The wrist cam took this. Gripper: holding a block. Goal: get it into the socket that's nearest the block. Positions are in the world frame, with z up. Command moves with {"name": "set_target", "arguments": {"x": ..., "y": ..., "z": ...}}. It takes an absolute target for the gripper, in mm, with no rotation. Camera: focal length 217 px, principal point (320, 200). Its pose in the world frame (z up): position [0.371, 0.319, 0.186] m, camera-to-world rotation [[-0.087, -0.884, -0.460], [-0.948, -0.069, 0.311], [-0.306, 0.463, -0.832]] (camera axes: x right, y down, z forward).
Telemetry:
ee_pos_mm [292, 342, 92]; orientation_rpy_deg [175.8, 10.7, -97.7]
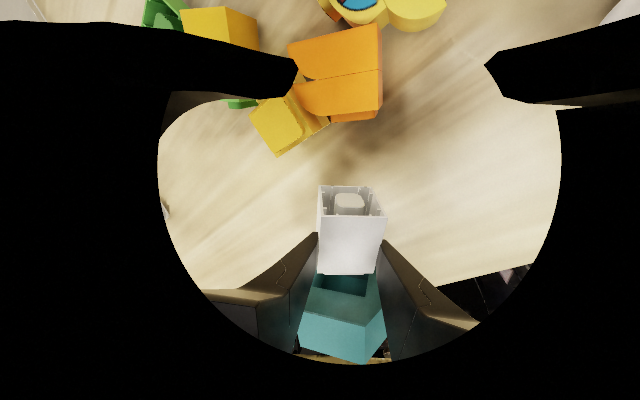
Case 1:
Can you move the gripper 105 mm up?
{"name": "set_target", "arguments": {"x": 292, "y": 342, "z": 197}}
